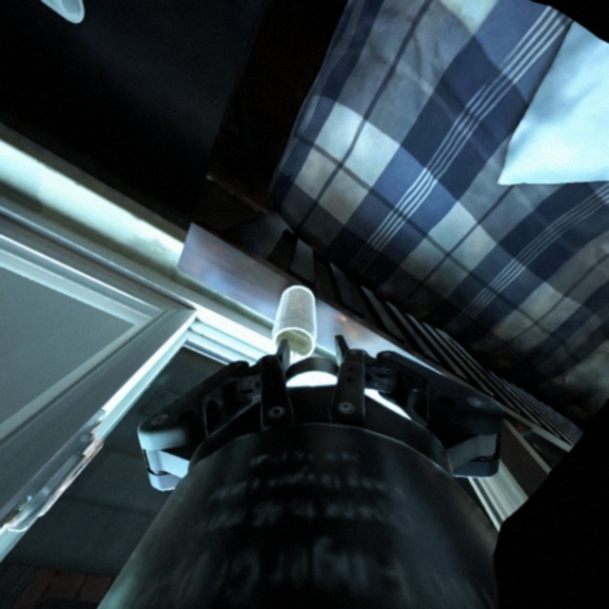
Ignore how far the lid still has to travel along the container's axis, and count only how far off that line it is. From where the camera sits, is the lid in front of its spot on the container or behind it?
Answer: behind
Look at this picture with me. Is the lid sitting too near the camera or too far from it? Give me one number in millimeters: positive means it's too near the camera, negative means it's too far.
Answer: -2.7 mm
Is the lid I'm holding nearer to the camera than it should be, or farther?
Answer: It's farther than it should be.
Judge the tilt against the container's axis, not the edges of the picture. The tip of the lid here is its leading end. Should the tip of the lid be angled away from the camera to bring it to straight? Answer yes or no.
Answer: no
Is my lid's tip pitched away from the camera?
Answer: Yes.
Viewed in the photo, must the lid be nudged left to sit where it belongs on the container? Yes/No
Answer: Yes
